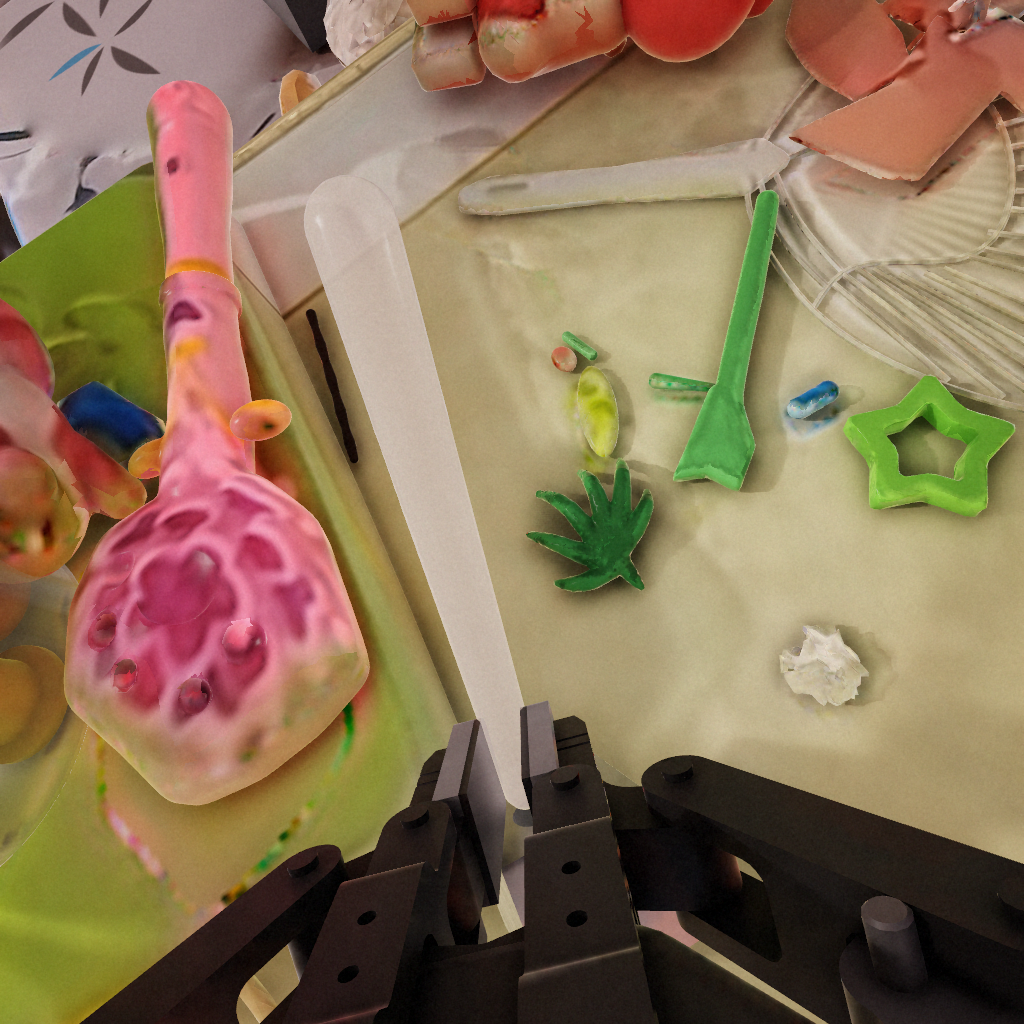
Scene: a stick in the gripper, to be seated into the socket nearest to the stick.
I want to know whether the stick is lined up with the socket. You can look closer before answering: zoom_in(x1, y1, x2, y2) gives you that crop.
zoom_in(420, 660, 620, 860)
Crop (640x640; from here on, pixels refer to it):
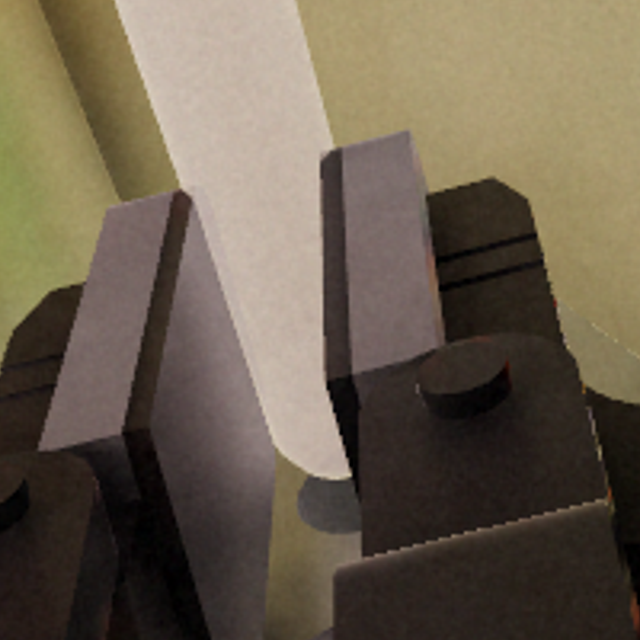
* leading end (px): [351, 463]
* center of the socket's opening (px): [381, 475]
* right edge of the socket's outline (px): [466, 438]
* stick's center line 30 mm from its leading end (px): [238, 95]
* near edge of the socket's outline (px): [399, 519]
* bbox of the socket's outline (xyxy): [296, 420, 467, 533]
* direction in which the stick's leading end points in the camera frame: [0.28, 0.95, 0.15]
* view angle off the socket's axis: 62.5 degrees
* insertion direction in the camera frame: [0.34, 0.94, 0.08]
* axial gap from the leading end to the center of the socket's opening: 2.0 mm
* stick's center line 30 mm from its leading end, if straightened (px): [211, 92]
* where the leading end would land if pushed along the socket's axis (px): [361, 487]

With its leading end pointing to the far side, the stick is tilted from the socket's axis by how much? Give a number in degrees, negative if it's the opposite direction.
+4.8

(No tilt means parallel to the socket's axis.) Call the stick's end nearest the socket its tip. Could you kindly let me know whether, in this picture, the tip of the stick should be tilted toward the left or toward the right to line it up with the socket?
The tip should be tilted toward the right.

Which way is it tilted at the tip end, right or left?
left
